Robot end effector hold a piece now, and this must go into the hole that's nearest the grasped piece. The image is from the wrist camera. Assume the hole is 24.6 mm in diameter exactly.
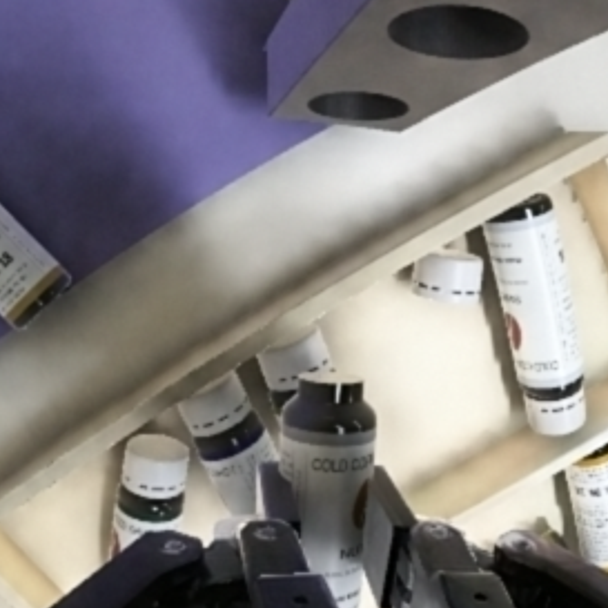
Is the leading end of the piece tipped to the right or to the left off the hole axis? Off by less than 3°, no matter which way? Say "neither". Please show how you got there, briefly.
Leading end at (330, 377)
30 mm back along its center line: (324, 494)
If it were straight, that would be at (323, 496)
The difference has a component of 0.7 px to the right
At about 3.94 px/mm, that's 0.7 / 3.94 = 0.2 mm
Its rear end leans asin(0.2 / 30) = 0° that way
=> neither
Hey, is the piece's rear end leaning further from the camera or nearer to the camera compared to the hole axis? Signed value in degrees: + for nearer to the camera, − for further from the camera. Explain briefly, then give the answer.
Leading end at (330, 377)
30 mm back along its center line: (324, 494)
If it were straight, that would be at (323, 496)
The difference has a component of 2.4 px further from the camera
At about 1.12 px/mm, that's 2.4 / 1.12 = 2.1 mm
Its rear end leans asin(2.1 / 30) = 4° that way, so its leading end points nearer to the camera
=> -4
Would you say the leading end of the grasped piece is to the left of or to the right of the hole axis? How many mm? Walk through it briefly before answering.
Leading end at (330, 377), hole at (358, 107)
Gap along the axis ≈ 67.5 mm
Pushed straight in, it lands at (335, 103)
Its miss has a component of 22.4 px to the left
Scale that way ≈ 4.18 px/mm
Offset = 22.4 / 4.18 = 5.4 mm
=> left, 5.4 mm
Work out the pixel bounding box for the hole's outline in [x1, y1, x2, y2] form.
[307, 91, 408, 120]
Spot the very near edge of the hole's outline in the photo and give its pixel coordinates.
(358, 91)
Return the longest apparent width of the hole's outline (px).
102 px
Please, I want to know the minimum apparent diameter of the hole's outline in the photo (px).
29 px
